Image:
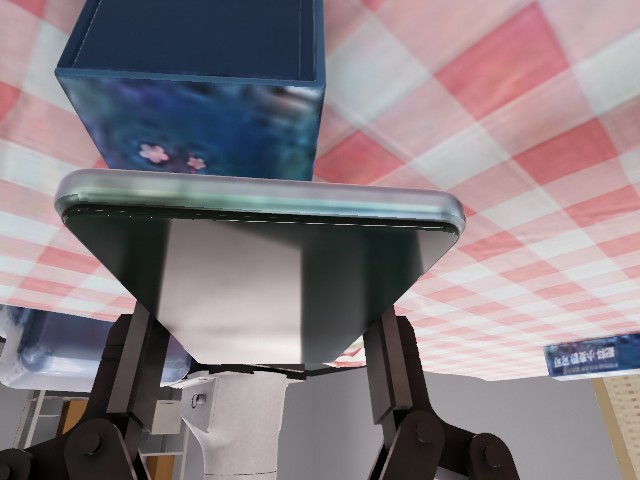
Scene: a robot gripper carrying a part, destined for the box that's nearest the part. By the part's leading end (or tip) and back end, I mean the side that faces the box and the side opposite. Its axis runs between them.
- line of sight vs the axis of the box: 65°
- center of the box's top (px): (227, 253)
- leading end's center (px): (269, 306)
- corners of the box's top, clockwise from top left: (32, 69), (326, 90), (291, 314), (191, 313)
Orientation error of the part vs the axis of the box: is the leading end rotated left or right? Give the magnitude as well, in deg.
0°
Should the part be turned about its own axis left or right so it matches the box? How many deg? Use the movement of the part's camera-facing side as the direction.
1° left
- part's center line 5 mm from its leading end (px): (269, 320)
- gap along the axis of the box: 20.6 mm
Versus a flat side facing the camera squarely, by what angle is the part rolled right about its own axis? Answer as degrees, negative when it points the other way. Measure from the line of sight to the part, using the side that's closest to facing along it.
0
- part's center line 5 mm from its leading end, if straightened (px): (269, 320)
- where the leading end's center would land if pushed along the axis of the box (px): (271, 254)
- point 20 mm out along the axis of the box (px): (222, 304)
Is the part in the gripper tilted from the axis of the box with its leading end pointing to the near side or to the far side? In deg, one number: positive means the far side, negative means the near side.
-1
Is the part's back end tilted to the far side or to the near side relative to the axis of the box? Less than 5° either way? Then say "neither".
neither
